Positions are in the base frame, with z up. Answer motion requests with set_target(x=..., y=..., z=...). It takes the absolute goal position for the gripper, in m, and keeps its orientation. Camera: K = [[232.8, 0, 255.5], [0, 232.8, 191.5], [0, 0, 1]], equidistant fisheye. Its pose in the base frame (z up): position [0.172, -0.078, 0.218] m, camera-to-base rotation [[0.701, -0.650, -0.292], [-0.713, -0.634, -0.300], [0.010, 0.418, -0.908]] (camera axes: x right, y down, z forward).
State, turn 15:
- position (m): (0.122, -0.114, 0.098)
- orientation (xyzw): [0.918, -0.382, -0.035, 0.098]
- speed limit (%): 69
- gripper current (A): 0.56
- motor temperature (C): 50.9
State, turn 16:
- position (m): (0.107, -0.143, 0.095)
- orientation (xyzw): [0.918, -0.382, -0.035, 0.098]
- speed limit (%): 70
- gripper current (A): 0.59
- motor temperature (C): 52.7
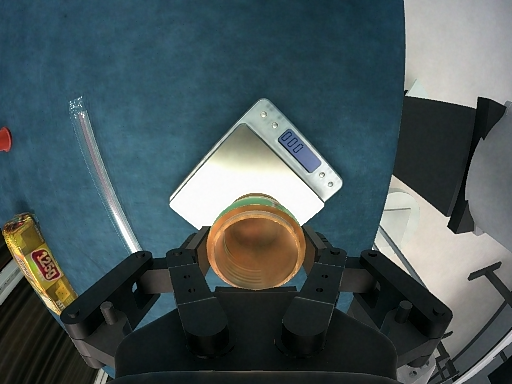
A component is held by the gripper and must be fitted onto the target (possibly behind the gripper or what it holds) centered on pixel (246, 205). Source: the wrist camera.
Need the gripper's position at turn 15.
(0.122, -0.114, 0.098)
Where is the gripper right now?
(0.107, -0.143, 0.095)
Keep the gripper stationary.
set_target(x=0.107, y=-0.143, z=0.095)
